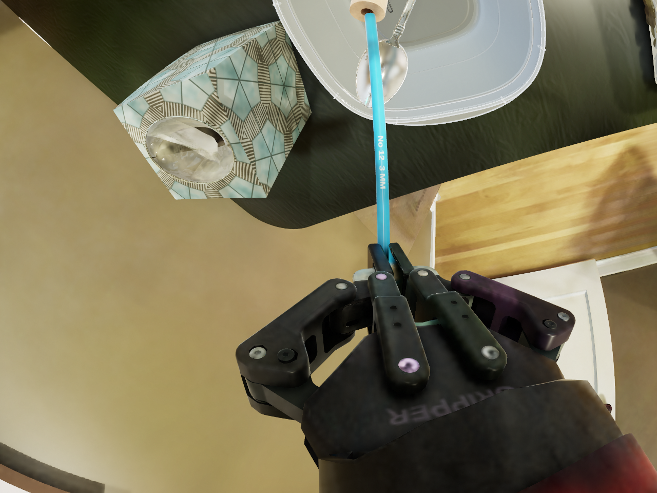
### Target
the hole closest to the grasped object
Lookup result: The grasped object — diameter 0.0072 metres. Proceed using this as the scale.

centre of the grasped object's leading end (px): [369, 15]
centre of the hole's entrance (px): [367, 12]
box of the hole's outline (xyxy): [360, 8, 373, 16]
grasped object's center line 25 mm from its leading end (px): [372, 44]
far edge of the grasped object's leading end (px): [369, 18]
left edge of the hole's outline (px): [360, 11]
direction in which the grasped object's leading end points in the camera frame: [-0.03, -0.99, -0.12]
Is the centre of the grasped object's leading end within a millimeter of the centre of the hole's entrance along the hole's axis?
yes
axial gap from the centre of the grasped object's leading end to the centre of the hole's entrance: 0.9 mm
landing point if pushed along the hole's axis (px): [369, 14]
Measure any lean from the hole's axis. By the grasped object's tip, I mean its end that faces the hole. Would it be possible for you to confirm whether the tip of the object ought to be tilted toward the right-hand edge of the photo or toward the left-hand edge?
It ought to be tilted toward the right-hand edge.
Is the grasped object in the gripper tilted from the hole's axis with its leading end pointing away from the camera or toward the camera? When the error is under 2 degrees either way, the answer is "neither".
neither
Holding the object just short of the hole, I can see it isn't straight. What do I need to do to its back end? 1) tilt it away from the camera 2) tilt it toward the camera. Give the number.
2
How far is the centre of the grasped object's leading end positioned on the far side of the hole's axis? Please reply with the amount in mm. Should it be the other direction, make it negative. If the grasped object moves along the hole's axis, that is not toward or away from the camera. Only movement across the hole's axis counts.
1.3
